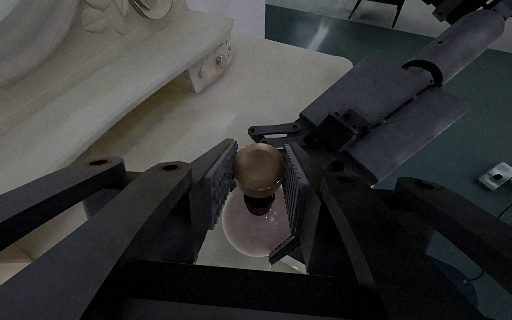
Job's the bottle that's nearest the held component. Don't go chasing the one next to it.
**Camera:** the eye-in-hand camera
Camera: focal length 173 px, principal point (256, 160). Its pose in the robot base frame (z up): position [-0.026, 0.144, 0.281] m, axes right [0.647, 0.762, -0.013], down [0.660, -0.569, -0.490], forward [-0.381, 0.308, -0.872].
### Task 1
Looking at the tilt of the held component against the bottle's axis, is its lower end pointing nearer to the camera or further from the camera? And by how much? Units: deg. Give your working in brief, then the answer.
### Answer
Lower end at (258, 175)
10 mm back along its center line: (258, 168)
If it were straight, that would be at (258, 168)
The difference has a component of 0.0 px further from the camera
At about 1.58 px/mm, that's 0.0 / 1.58 = 0.0 mm
Its top leans asin(0.0 / 10) = 0° that way
Answer: 0°

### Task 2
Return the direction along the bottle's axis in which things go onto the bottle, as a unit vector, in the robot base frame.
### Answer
[0.00, 0.00, -1.00]

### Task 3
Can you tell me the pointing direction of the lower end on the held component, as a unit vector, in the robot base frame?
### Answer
[-0.01, -0.01, -1.00]

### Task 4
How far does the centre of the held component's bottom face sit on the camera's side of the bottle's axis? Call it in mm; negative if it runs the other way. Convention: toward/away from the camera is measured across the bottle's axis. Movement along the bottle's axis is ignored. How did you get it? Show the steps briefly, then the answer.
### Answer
Lower end at (258, 175), bottle at (259, 192)
Gap along the axis ≈ 23.0 mm
Pushed straight on, it lands at (258, 188)
Its miss has a component of 4.0 px further from the camera
Scale that way ≈ 1.32 px/mm
Offset = 4.0 / 1.32 = 3.0 mm
Answer: -3.0

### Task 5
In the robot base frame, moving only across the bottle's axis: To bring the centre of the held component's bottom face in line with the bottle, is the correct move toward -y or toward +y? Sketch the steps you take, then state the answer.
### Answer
Move to the right ≈ 0.4 mm, along [0.66, 0.75, 0.00]
Move further from the camera ≈ -3.0 mm, along [-0.75, 0.66, 0.00]
y: 0.4 × 0.75 + -3.0 × 0.66 = -1.7 mm
Answer: -y

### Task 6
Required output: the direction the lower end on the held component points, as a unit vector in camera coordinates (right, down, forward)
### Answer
[0.00, 0.49, 0.87]
